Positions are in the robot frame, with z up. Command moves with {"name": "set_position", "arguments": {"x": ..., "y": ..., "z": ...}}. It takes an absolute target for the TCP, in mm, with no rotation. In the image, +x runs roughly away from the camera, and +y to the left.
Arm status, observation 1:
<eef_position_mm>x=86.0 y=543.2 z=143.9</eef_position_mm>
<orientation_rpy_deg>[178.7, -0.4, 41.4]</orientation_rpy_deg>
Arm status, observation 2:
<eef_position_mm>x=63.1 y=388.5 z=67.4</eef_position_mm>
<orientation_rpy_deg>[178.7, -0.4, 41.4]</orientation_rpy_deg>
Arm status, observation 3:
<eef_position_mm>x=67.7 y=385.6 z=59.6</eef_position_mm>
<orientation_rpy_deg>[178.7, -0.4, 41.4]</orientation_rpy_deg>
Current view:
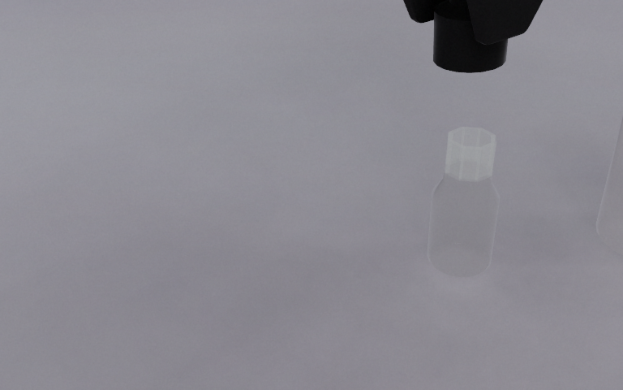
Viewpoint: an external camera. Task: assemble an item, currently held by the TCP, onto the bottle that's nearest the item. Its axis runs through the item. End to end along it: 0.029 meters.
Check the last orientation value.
[178.7, -0.4, 41.4]

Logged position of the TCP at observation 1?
x=86.0 y=543.2 z=143.9

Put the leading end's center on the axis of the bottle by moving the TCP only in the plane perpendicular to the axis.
{"name": "set_position", "arguments": {"x": 71.5, "y": 382.3, "z": 59.6}}
